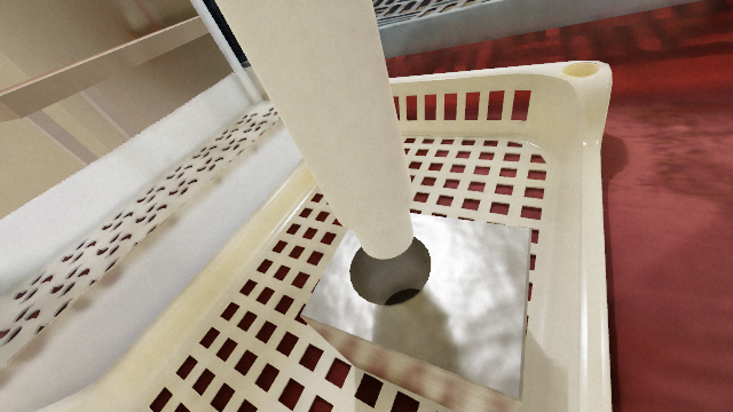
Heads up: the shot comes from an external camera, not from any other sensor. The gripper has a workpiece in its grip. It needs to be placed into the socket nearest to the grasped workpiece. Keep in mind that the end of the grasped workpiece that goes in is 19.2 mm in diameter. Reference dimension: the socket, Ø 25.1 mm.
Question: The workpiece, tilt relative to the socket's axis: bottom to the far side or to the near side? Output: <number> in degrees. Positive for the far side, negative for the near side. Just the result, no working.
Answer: 1
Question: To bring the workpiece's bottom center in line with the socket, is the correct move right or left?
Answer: left
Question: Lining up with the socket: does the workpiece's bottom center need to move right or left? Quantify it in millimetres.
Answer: 2.4 mm left
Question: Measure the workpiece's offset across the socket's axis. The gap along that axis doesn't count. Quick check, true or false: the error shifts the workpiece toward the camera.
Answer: False
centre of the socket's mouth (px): (389, 264)
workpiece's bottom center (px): (386, 235)
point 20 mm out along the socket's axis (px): (371, 222)
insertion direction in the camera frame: [0.27, 0.68, 0.68]
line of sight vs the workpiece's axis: 39 deg
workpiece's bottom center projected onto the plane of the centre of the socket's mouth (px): (395, 260)
